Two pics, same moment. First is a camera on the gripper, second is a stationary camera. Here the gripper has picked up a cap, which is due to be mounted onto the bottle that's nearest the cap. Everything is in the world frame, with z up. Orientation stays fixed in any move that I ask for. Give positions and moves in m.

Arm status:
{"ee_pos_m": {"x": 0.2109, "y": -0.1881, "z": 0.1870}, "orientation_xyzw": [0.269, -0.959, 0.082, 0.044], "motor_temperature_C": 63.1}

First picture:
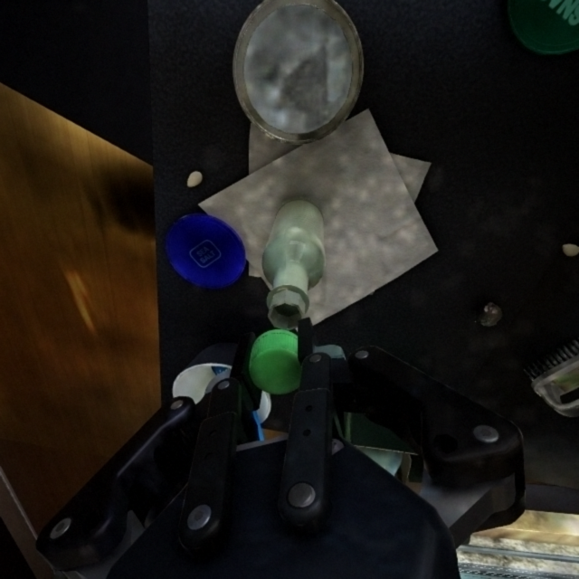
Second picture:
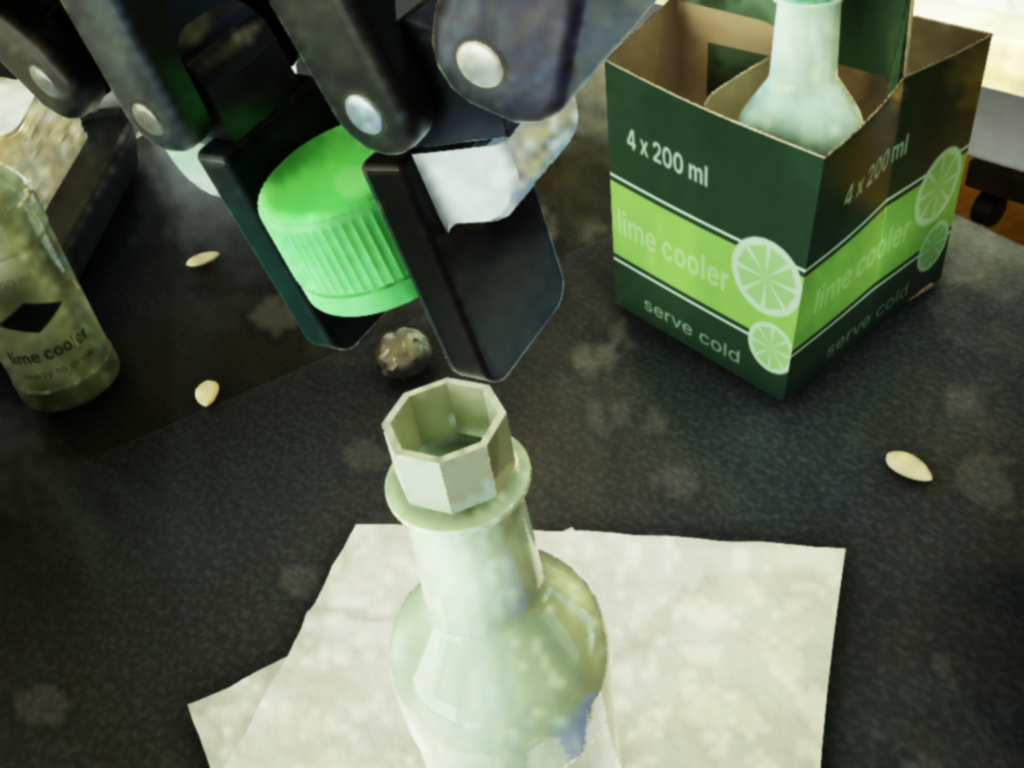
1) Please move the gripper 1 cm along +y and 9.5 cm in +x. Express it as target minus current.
{"x": 0.0950, "y": 0.0100, "z": 0.0000}
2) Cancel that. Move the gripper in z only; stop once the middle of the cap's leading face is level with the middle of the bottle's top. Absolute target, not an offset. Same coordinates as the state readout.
{"x": 0.2109, "y": -0.1881, "z": 0.1532}
